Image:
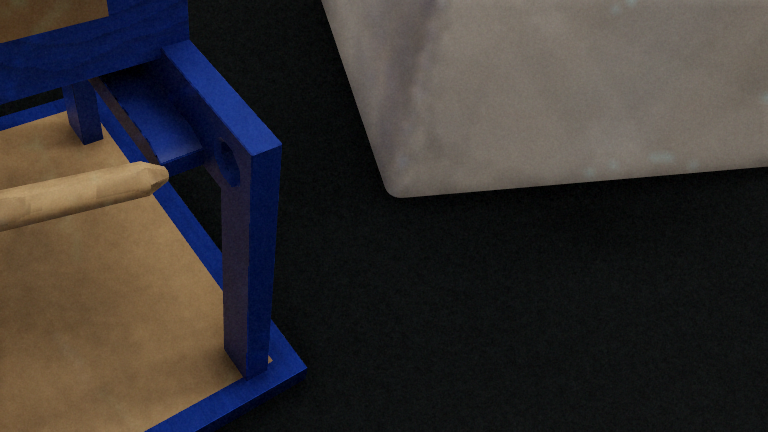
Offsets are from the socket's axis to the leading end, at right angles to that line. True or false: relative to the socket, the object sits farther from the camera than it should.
True
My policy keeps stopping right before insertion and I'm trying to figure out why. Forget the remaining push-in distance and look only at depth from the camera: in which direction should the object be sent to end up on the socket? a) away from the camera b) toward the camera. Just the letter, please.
b
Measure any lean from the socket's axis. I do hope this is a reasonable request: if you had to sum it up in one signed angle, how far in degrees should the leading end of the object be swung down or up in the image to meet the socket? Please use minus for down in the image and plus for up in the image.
+8°
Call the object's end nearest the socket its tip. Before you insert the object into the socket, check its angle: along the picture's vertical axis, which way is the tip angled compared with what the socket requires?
Down
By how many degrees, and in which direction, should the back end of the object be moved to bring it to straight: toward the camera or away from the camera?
10°, away from the camera
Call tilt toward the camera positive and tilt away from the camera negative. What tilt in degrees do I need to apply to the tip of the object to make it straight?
+10°
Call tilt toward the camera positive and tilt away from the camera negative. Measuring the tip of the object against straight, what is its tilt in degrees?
-10°
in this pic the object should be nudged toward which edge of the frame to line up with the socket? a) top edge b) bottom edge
b
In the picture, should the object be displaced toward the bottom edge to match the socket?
Yes
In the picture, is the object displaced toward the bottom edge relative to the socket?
No
